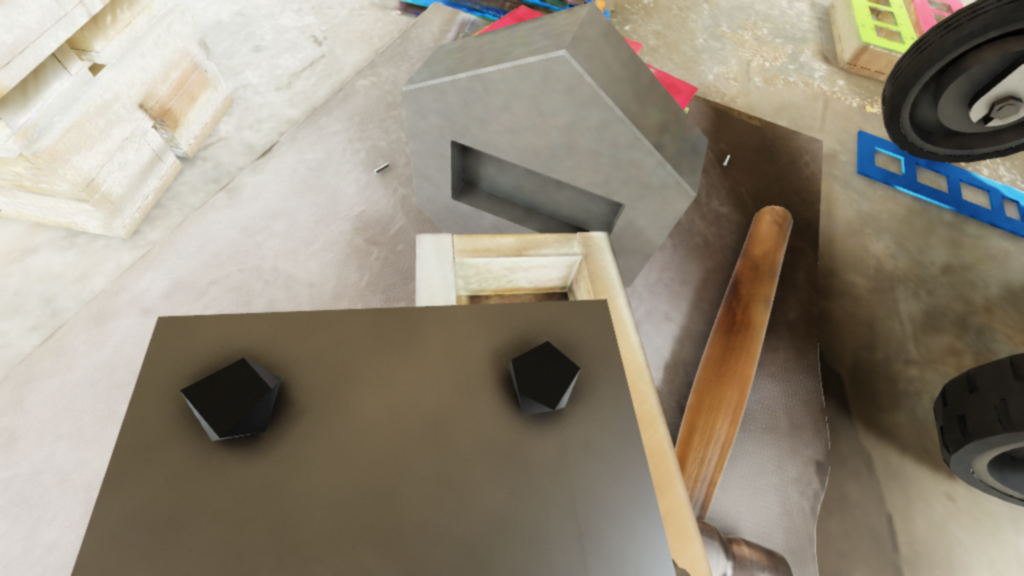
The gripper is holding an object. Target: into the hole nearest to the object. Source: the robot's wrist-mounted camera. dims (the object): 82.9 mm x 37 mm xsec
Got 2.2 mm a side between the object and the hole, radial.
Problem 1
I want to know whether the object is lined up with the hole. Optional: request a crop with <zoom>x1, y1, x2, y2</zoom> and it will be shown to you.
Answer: <zoom>360, 20, 780, 440</zoom>
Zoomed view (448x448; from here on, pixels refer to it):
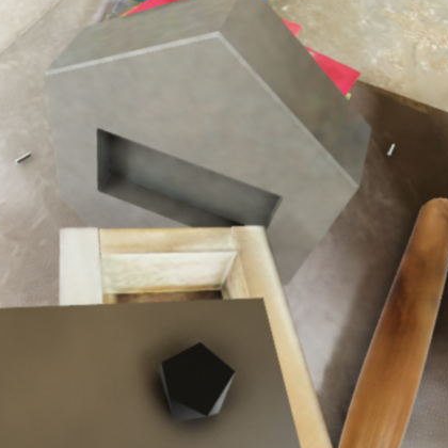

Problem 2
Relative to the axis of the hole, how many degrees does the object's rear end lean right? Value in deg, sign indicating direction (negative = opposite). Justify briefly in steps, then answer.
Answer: Leading end at [160, 253]
20 mm back along its center line: [166, 293]
If it were straight, that would be at [143, 290]
The difference has a component of 22.1 px right
At about 2.45 px/mm, that's 22.1 / 2.45 = 9.0 mm
Its rear end leans asin(9.0 / 20) = 27° that way, so its leading end points left
Answer: 27

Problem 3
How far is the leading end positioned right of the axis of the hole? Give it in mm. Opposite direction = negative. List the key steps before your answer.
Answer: Leading end at [160, 253], hole at [181, 193]
Gap along the axis ≈ 36.4 mm
Pushed straight in, it lands at [188, 195]
Its miss has a component of 7.7 px right
Scale that way ≈ 2.12 px/mm
Offset = 7.7 / 2.12 = 3.6 mm
Answer: 3.6

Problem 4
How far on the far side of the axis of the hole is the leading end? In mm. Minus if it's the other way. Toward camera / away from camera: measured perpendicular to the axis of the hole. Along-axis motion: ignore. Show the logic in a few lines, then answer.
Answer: Leading end at [160, 253], hole at [181, 193]
Gap along the axis ≈ 36.4 mm
Pushed straight in, it lands at [188, 195]
Its miss has a component of 2.1 px towards the camera
Scale that way ≈ 1.43 px/mm
Offset = 2.1 / 1.43 = 1.5 mm
Answer: -1.5

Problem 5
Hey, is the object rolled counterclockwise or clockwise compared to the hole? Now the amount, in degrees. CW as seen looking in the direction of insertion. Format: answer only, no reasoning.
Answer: 0 degrees

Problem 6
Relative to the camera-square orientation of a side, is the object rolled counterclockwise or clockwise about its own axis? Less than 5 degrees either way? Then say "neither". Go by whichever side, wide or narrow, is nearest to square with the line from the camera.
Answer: Clockwise

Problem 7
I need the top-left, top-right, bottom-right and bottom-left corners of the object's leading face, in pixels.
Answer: [59, 226], [265, 224], [241, 274], [65, 279]

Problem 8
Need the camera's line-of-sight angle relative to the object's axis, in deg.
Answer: 54 degrees

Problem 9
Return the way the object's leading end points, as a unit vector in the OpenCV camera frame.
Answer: [-0.12, -0.85, 0.52]

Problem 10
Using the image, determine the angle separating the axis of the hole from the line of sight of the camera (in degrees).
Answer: 49 degrees
